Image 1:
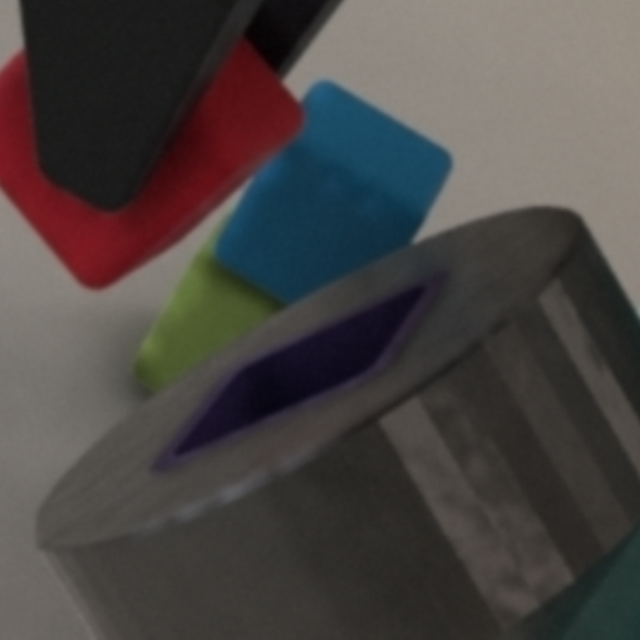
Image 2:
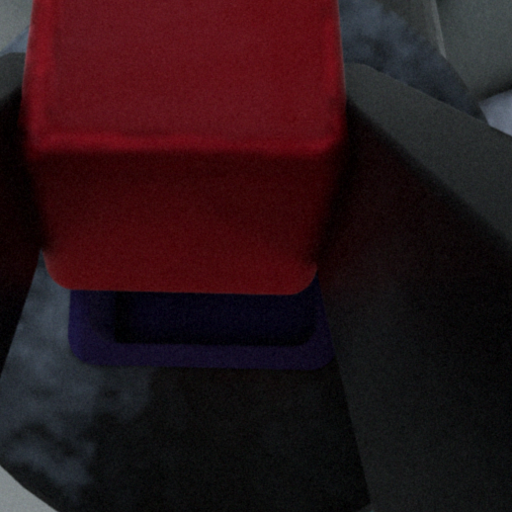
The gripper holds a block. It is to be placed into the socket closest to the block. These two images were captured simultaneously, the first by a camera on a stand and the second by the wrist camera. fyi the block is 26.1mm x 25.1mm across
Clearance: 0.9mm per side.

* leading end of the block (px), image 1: (205, 210)
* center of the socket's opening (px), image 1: (301, 369)
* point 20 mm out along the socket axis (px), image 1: (213, 222)
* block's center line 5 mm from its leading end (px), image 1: (177, 176)
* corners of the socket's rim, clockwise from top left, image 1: (240, 367), (432, 279), (369, 372), (166, 462)
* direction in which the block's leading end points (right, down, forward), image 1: [0.64, 0.76, -0.10]
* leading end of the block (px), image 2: (181, 179)
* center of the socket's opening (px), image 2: (202, 226)
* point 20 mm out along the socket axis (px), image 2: (181, 186)
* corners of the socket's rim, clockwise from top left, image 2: (99, 119), (313, 115), (317, 347), (87, 342)
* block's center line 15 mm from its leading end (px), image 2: (183, 96)
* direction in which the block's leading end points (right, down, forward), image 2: [0.02, 0.54, 0.84]
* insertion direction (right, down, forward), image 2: [0.16, 0.31, 0.94]
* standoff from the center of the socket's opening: 21.6 mm
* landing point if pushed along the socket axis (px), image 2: (204, 224)
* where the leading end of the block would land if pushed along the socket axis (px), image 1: (300, 369)
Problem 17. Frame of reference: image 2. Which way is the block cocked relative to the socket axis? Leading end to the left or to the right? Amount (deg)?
left, 8°
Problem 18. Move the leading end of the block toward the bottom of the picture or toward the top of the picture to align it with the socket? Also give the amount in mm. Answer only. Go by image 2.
down, 0.3 mm
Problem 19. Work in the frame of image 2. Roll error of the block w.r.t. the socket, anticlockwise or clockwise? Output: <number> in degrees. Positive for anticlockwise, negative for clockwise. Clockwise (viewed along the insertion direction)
+1
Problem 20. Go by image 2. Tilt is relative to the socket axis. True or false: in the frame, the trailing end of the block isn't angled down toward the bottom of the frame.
True
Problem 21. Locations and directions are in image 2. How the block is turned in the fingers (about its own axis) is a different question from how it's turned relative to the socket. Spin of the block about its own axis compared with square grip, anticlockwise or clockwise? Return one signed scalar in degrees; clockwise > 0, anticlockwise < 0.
-1
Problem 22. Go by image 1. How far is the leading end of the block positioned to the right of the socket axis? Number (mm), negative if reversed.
-0.1
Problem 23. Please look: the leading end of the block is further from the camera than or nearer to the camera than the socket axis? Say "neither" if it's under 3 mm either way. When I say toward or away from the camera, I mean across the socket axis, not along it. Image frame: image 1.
neither
